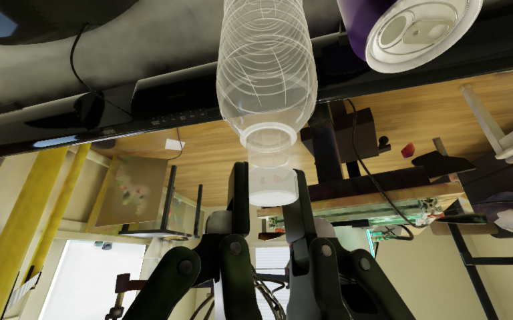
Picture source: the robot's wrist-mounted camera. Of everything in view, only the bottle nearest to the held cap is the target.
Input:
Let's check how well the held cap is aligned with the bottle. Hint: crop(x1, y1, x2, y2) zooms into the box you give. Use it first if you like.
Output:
crop(220, 120, 320, 220)
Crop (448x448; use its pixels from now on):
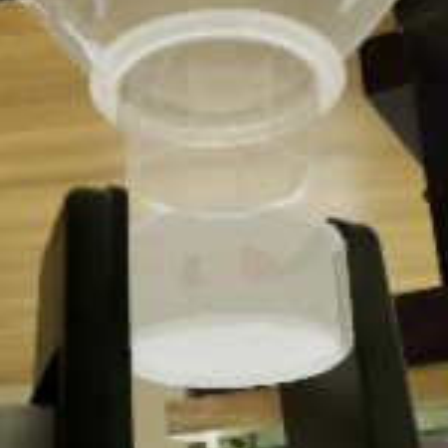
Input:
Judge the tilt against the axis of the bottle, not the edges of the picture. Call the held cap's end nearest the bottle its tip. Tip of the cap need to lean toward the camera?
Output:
Yes
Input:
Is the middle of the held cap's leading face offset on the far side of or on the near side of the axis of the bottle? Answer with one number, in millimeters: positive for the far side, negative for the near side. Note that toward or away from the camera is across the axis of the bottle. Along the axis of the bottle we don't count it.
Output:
6.7
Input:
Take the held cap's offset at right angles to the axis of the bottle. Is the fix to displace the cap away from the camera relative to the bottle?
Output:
No
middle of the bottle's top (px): [219, 181]
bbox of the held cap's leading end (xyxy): [106, 201, 344, 292]
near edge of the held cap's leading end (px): [223, 201]
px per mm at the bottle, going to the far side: 3.5
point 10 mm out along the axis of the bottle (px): [222, 259]
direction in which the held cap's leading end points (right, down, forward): [-0.01, -0.89, 0.45]
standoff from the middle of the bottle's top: 6.6 mm
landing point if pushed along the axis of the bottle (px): [222, 203]
